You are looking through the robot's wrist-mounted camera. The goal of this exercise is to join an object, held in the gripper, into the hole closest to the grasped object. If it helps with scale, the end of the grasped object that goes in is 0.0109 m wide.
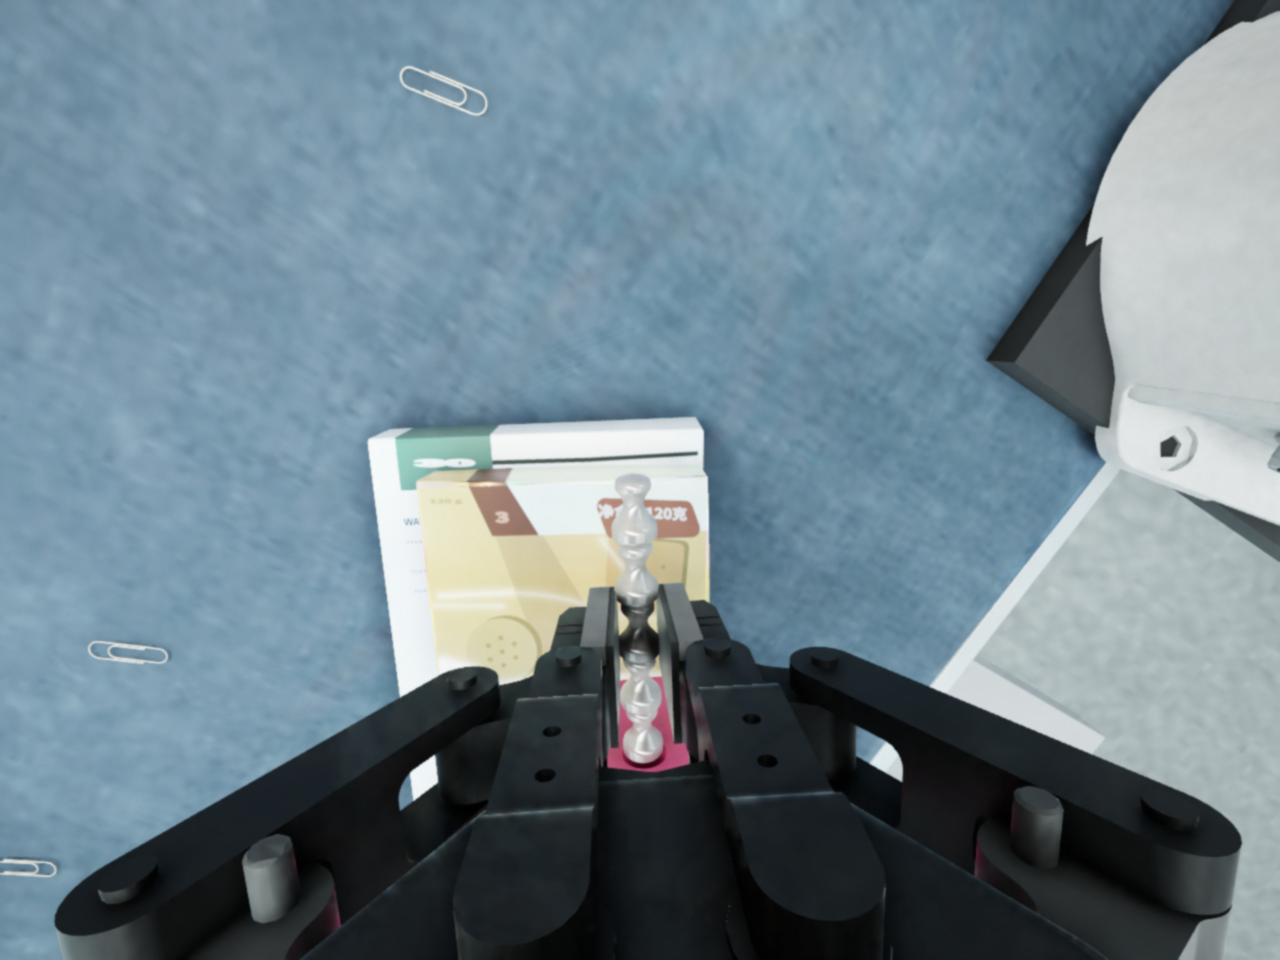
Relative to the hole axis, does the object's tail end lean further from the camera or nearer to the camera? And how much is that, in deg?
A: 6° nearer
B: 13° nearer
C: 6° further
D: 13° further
A
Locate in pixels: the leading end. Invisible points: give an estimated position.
(643,749)
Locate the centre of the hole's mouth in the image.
(644,753)
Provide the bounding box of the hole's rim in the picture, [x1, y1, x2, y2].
[621, 738, 666, 768]
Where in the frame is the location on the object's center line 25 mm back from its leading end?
(640,674)
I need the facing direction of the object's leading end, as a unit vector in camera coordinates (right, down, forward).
[0.03, 0.94, 0.34]
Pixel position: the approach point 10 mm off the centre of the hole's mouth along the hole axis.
(643,721)
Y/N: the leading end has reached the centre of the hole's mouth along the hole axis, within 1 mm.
yes
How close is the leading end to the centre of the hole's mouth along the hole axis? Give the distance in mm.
0.8 mm
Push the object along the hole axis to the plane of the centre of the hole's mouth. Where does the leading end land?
(643,752)
